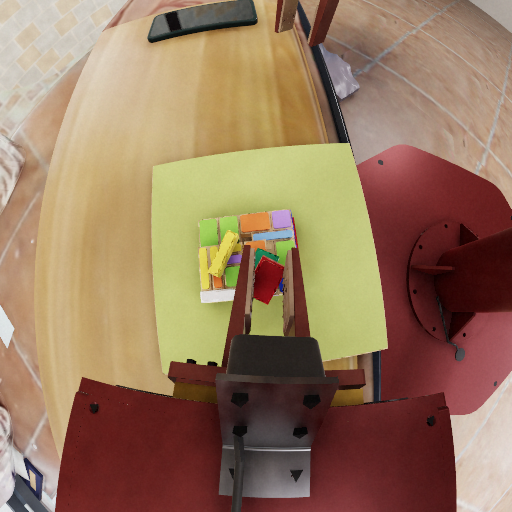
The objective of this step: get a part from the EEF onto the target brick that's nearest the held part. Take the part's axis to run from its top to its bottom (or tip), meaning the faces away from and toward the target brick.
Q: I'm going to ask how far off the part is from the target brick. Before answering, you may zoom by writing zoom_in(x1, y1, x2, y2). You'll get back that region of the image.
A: zoom_in(210, 220, 320, 330)
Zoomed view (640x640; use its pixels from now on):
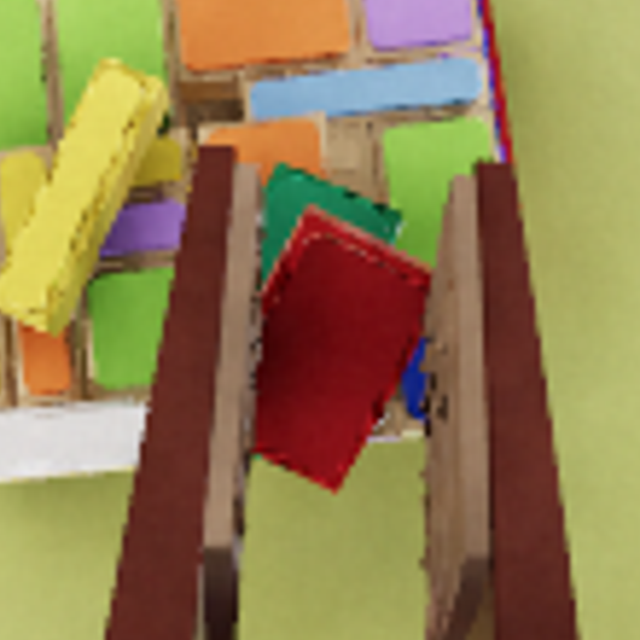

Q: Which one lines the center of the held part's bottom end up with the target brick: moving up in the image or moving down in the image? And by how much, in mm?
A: up, 4 mm

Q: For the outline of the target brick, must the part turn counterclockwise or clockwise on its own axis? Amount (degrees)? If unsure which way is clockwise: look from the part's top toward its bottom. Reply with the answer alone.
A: counterclockwise, 4 degrees

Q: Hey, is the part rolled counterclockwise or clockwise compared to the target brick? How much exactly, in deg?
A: clockwise, 4 degrees

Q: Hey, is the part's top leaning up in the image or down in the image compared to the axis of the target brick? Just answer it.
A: down

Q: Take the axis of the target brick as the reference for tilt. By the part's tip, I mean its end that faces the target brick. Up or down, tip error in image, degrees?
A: Up 15°

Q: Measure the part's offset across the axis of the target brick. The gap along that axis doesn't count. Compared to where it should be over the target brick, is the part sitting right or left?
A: right
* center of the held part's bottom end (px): (322, 337)
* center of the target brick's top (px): (283, 312)
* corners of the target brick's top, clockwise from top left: (281, 167), (394, 215), (286, 460), (172, 409)
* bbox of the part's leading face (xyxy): [203, 202, 443, 469]
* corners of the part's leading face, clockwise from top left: (308, 202), (443, 272), (336, 469), (203, 401)
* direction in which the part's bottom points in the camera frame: [0.03, -0.09, 1.00]
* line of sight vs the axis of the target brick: 7 degrees
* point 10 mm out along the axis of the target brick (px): (280, 301)
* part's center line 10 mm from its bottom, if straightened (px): (321, 328)
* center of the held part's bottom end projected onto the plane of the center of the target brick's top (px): (323, 346)
